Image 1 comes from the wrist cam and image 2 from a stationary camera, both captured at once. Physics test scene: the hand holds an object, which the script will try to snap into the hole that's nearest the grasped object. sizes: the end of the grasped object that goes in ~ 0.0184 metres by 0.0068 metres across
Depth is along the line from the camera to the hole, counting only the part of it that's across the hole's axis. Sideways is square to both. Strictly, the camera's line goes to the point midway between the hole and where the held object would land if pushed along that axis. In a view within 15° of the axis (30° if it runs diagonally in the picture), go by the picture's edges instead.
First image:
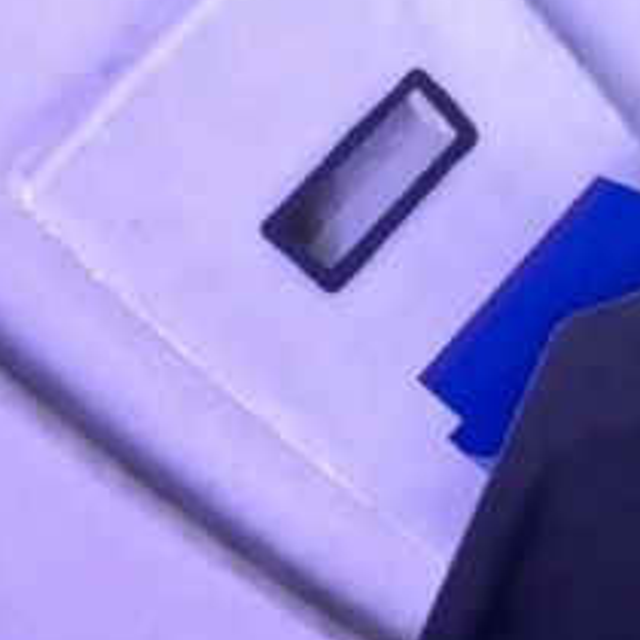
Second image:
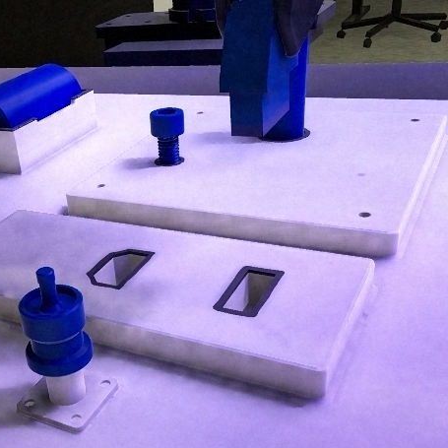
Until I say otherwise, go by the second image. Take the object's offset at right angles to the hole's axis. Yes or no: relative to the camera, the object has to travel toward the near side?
Yes
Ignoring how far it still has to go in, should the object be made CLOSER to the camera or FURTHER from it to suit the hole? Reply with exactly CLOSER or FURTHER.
CLOSER
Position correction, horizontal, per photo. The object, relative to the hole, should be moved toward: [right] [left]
Left
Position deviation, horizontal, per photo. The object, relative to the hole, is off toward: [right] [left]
Right
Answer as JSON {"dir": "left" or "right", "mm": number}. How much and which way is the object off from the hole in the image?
{"dir": "right", "mm": 3}
